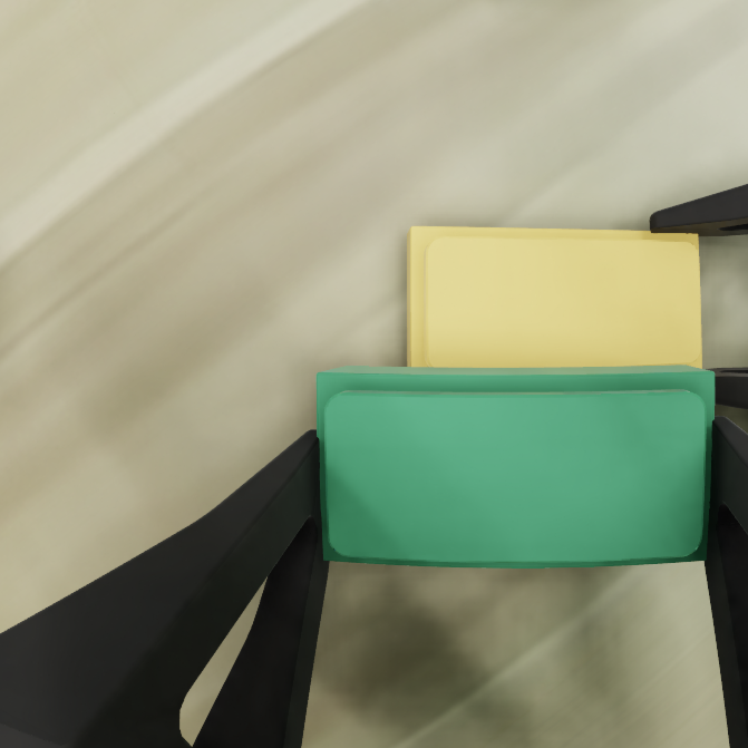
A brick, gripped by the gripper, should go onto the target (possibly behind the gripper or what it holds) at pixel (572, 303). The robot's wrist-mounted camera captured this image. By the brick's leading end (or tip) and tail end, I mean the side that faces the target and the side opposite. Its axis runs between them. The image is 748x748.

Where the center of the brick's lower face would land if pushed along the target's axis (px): (505, 445)

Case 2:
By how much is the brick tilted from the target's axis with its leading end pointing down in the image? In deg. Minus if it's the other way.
-4

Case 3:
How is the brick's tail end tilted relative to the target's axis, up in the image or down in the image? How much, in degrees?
4 degrees down
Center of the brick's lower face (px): (515, 452)
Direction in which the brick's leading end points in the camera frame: [0.04, 0.10, 0.99]
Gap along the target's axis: 8.4 mm
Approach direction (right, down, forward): [-0.20, 0.11, 0.97]
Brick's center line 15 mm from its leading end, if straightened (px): (536, 467)

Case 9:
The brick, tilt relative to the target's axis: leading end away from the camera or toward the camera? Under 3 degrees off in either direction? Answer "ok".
Away

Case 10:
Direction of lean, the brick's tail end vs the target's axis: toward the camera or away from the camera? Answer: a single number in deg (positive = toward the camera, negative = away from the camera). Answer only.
13

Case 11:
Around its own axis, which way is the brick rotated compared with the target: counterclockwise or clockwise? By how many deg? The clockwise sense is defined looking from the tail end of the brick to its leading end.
1 degree clockwise

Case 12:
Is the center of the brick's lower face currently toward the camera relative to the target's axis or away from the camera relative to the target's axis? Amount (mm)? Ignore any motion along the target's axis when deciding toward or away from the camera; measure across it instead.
7.2 mm toward

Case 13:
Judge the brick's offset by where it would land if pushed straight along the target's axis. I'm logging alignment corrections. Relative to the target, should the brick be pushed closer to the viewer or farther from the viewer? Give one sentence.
It should be pushed farther from the viewer.
